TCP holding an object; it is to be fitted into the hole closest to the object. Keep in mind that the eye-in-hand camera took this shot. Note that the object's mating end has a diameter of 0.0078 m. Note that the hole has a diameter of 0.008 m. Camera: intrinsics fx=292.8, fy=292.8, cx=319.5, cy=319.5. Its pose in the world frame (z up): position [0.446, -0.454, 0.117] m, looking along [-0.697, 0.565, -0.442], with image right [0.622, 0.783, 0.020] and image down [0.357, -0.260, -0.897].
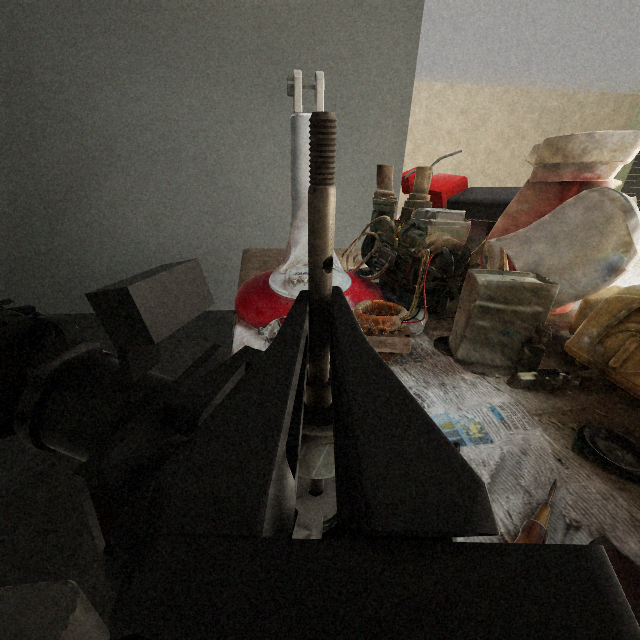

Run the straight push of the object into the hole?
No. Swing the object's top 4° away from the camera, pivoting on its lower end. Move the object 0.6 mm away from the camera. Then push it straight in.
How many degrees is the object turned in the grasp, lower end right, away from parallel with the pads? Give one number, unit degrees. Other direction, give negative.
0
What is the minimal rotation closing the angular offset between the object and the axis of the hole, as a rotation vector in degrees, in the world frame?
[-3, -3, 0]
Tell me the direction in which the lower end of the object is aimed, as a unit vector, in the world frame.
[-0.05, 0.05, -1.00]
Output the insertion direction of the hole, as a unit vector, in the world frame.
[0.00, 0.00, -1.00]
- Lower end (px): (316, 485)
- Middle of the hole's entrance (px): (315, 489)
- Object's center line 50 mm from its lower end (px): (317, 422)
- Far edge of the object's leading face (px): (316, 478)
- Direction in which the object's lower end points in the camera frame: [-0.02, 0.87, 0.50]
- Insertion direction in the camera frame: [-0.02, 0.90, 0.44]
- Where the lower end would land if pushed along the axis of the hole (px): (316, 490)
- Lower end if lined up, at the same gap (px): (316, 484)
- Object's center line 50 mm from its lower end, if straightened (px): (318, 417)
